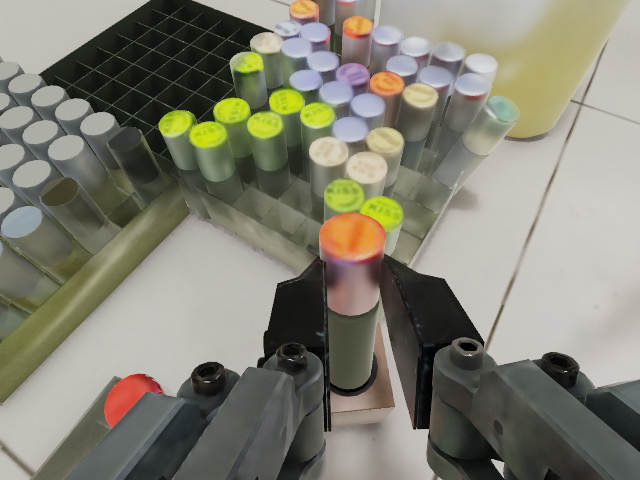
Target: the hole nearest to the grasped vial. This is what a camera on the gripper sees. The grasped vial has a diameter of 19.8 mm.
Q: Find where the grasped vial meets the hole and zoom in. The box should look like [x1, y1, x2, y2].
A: [220, 250, 450, 480]
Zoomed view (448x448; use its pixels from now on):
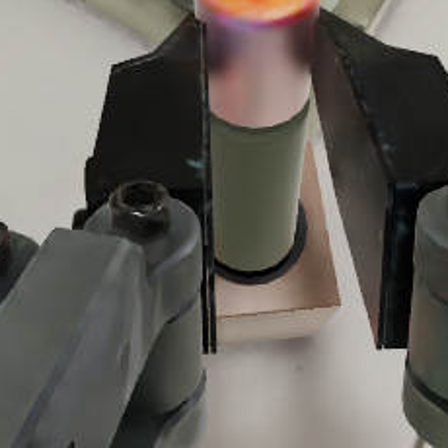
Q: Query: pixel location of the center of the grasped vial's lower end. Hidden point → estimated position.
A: (248, 232)
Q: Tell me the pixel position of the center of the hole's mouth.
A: (248, 224)
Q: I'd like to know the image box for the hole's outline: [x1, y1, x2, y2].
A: [197, 173, 300, 277]
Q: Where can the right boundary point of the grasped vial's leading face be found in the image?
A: (293, 231)
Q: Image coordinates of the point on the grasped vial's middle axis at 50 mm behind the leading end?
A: (253, 84)
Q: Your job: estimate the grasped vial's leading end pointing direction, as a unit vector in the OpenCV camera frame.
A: [0.03, 0.73, 0.69]
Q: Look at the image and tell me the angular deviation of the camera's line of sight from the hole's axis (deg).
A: 15°
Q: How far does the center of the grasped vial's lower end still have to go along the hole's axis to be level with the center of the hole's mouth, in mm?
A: Unclear when looking along the axis: probably 1 to 21 mm. A side view would settle it.
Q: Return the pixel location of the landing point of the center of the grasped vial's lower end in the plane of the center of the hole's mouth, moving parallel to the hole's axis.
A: (246, 241)
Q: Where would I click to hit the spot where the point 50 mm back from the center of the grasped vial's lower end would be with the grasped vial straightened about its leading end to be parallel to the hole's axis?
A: (264, 154)
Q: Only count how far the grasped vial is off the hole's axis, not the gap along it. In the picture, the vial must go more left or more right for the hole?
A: More right
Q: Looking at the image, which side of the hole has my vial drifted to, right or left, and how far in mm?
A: Left, 0.7 mm
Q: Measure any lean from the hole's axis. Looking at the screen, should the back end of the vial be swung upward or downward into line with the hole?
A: downward
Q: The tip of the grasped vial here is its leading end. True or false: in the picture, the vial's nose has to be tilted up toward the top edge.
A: True
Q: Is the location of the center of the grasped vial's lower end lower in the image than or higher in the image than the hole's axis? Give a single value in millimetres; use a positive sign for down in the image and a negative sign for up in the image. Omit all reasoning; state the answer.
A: 3.8
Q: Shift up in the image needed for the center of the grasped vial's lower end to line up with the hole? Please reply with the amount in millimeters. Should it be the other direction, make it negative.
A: 3.8
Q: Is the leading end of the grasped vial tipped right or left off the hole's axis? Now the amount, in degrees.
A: Right, 1°
